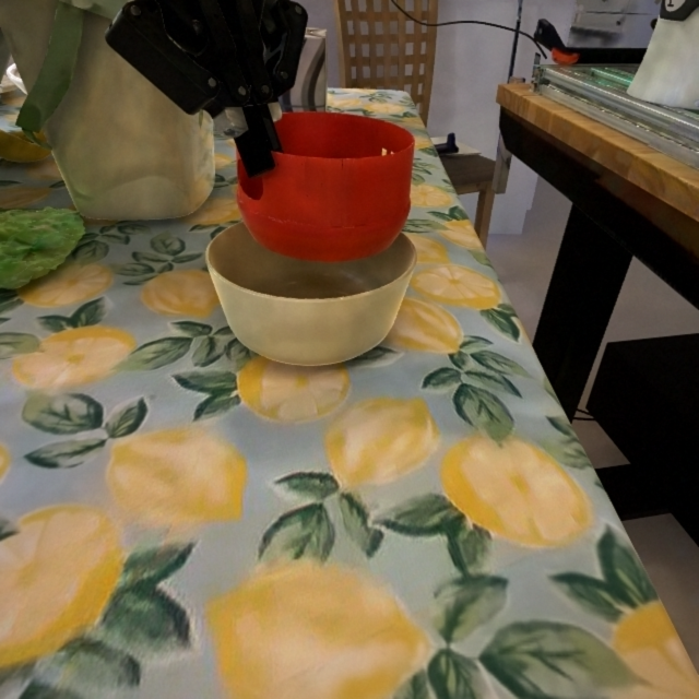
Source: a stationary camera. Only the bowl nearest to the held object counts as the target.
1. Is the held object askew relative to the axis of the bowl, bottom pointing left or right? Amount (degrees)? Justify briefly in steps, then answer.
Bottom at (323, 229)
50 mm back along its center line: (325, 161)
If it were straight, that would be at (324, 161)
The difference has a component of 1.0 px right
At about 1.46 px/mm, that's 1.0 / 1.46 = 0.7 mm
Its upper end leans asin(0.7 / 50) = 1° that way, so its bottom points left
Answer: 1° left
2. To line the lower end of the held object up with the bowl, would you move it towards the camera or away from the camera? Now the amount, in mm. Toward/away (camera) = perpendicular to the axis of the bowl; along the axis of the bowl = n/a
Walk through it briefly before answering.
Bottom at (323, 229), bowl at (312, 248)
Gap along the axis ≈ 2.0 mm
Pushed straight in, it lands at (323, 232)
Its miss has a component of 16.3 px away from the camera
Scale that way ≈ 0.58 px/mm
Offset = 16.3 / 0.58 = 28.1 mm
Answer: 28.1 mm towards
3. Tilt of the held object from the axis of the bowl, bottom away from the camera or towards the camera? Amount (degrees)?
0°
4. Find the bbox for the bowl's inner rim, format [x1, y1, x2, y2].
[209, 211, 412, 298]
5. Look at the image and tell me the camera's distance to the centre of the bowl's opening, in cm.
41.1 cm
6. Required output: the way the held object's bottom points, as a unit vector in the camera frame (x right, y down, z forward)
[-0.05, 0.82, 0.57]
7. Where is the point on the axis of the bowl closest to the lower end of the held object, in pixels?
(312, 246)
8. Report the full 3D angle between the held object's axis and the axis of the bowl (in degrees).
1
